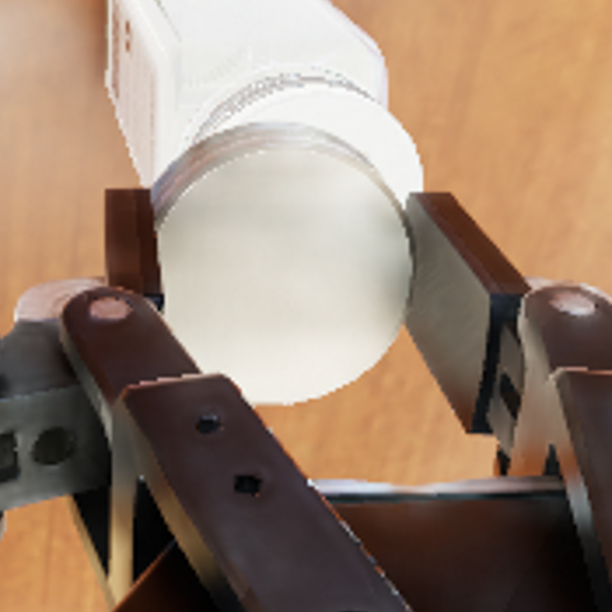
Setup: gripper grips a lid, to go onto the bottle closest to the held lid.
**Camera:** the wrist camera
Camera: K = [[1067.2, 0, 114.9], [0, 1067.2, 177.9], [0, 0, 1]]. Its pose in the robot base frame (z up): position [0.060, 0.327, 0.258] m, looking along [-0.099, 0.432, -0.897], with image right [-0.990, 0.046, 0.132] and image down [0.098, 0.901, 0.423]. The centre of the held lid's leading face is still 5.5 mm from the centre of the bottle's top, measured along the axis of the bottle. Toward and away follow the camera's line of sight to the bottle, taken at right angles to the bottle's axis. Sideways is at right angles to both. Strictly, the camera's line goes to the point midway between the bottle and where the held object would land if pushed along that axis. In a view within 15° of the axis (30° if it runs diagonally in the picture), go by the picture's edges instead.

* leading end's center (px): (266, 253)
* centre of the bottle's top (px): (309, 206)
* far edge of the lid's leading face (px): (331, 360)
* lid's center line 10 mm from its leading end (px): (278, 274)
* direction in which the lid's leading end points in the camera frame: [-0.04, -0.25, 0.97]
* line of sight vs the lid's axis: 21°
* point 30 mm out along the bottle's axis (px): (372, 300)
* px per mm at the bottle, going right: 6.0
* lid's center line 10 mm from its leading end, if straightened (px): (283, 285)
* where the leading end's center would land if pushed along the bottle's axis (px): (258, 237)

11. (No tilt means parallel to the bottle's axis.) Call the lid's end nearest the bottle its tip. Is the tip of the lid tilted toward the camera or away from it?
away

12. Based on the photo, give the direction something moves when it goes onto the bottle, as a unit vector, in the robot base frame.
[0.00, 0.00, -1.00]

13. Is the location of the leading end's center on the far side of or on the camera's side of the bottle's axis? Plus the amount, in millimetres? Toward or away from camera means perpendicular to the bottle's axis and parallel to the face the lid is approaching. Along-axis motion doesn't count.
far side, 0.3 mm

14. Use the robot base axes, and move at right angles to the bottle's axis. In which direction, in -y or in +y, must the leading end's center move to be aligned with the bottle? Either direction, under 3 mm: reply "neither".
-y

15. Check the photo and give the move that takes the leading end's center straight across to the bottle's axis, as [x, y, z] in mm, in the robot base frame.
[-8.8, -5.0, 0.0]

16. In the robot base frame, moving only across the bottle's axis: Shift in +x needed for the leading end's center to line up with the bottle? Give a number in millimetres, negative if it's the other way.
-8.8
